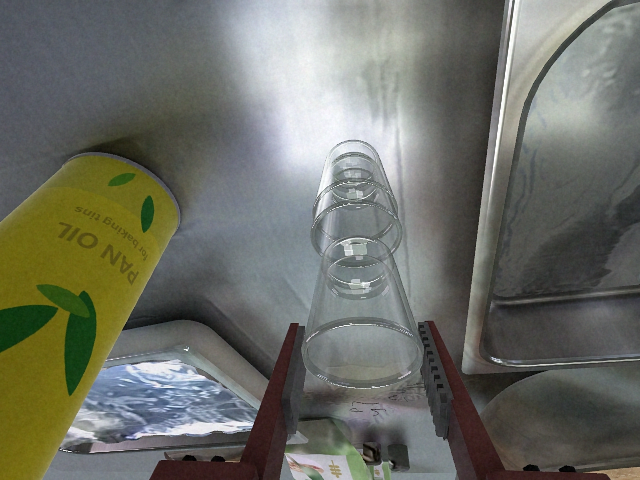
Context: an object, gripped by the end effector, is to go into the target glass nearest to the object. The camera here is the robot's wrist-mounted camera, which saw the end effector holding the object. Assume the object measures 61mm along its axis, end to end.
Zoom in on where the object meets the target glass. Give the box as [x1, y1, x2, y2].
[230, 140, 480, 390]
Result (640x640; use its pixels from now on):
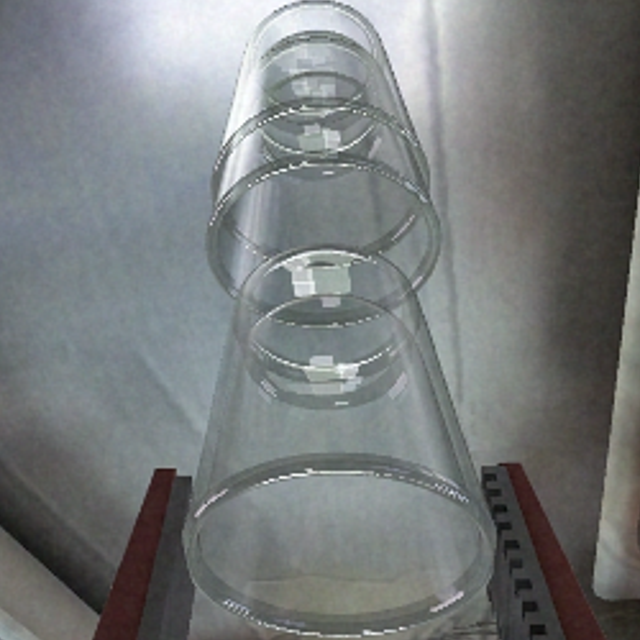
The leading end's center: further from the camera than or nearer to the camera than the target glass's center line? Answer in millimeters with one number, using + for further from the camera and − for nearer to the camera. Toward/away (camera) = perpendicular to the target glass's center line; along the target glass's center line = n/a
8
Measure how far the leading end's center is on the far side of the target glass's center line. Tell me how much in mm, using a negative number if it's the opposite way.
8
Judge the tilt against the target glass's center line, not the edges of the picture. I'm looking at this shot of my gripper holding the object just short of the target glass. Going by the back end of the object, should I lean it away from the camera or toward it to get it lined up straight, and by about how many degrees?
Away from the camera, 5°
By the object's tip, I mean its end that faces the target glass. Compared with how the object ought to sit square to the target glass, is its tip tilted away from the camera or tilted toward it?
Away from the camera
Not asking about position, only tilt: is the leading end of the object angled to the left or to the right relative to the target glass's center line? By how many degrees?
0°
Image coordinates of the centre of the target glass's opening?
(322, 253)
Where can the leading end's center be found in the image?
(324, 311)
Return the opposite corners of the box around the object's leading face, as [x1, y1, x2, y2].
[234, 239, 417, 373]
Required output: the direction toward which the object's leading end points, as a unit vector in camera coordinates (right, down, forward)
[0.05, -0.64, 0.77]
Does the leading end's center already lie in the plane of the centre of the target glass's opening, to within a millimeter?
No
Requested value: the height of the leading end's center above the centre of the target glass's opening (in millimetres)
10 mm
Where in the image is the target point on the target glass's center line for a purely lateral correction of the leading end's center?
(323, 286)
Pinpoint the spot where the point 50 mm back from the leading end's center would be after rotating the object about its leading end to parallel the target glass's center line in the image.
(334, 521)
